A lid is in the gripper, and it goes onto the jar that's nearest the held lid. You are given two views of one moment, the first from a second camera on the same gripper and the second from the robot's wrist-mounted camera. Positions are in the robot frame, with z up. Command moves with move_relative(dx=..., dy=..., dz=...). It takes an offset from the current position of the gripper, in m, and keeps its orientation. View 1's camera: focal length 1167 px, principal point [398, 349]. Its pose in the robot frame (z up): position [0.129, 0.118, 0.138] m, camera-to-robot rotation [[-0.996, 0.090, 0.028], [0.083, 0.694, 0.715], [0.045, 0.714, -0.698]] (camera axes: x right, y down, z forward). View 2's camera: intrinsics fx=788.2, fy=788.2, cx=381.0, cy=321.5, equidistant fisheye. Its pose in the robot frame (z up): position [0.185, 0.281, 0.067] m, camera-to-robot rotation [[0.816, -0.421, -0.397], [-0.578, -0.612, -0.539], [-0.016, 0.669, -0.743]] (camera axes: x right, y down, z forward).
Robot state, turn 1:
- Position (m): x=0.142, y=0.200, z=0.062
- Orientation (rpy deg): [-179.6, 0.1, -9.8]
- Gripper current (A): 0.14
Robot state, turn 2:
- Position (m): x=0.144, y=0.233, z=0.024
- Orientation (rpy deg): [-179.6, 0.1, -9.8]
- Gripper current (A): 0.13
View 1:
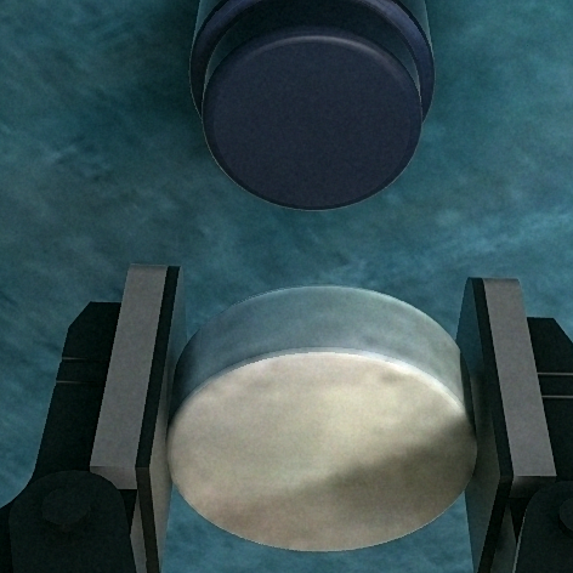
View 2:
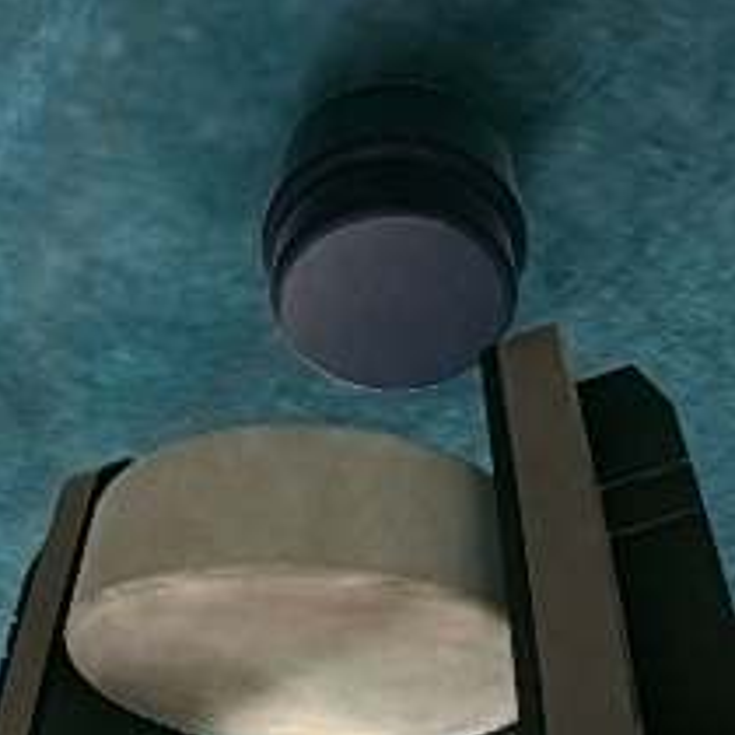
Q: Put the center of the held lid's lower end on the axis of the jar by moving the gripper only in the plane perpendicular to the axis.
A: move_relative(dx=0.000, dy=-0.012, dz=0.000)
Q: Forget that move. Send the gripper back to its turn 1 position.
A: move_relative(dx=-0.002, dy=-0.033, dz=0.038)
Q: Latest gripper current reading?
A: 0.13 A
